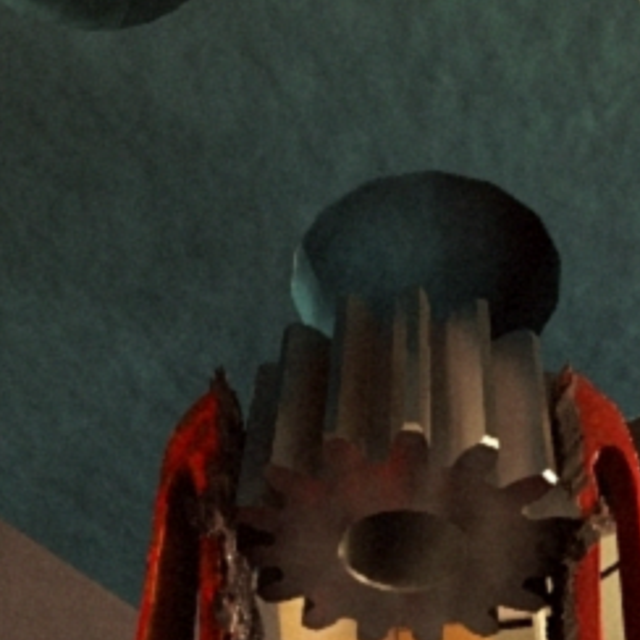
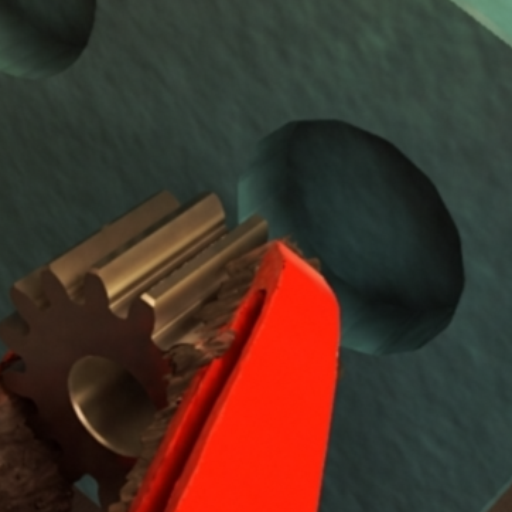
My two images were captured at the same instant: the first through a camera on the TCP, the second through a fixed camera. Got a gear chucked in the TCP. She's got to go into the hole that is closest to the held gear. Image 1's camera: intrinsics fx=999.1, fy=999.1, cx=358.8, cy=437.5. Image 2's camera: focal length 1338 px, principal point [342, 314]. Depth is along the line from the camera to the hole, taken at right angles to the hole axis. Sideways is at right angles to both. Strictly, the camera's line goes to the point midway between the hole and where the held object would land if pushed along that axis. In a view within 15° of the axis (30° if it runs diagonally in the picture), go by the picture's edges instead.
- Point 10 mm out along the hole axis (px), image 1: [425, 329]
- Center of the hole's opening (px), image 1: [425, 288]
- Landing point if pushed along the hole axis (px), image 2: [327, 230]
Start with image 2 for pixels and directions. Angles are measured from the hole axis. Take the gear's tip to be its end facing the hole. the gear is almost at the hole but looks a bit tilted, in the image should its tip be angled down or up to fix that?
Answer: its tip should be angled up.
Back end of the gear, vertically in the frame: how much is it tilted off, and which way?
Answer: 2°, up
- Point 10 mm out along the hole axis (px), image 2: [313, 270]
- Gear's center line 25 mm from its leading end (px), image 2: [114, 406]
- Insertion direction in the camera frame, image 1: [0.05, -0.73, 0.68]
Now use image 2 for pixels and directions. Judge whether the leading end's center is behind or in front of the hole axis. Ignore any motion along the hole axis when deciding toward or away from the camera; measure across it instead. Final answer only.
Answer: Behind
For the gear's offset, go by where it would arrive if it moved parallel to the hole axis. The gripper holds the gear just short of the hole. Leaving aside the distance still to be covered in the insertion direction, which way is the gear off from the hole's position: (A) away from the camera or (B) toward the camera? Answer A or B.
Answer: A
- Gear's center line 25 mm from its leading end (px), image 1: [404, 551]
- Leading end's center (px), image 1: [406, 408]
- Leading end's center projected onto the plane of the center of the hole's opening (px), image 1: [409, 275]
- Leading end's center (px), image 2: [223, 319]
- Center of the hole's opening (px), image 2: [346, 241]
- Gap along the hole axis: 29.8 mm
